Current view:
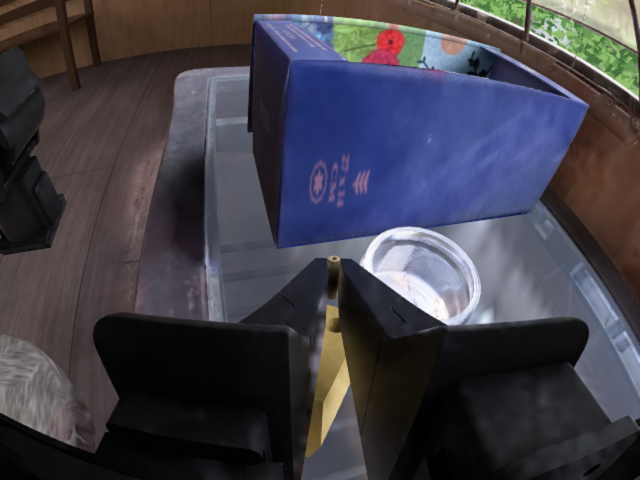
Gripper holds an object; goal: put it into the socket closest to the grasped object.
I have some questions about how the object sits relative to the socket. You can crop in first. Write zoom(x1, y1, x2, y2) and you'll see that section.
zoom(270, 250, 420, 400)
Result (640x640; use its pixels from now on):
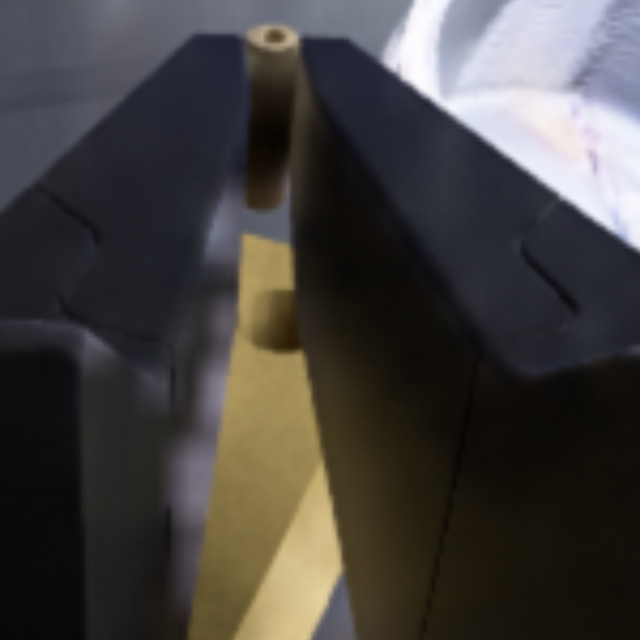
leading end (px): x=261, y=198
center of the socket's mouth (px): x=283, y=320
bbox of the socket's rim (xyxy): [234, 289, 332, 352]
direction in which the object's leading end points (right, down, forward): [-0.04, 0.89, 0.46]
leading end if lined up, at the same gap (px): x=293, y=160
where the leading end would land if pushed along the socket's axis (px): x=253, y=360

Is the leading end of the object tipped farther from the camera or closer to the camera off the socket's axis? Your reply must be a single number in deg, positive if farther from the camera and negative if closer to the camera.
+1

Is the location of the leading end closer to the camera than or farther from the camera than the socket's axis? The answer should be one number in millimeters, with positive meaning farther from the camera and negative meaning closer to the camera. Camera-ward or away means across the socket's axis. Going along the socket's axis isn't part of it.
-5.8

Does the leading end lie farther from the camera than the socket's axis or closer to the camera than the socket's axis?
closer
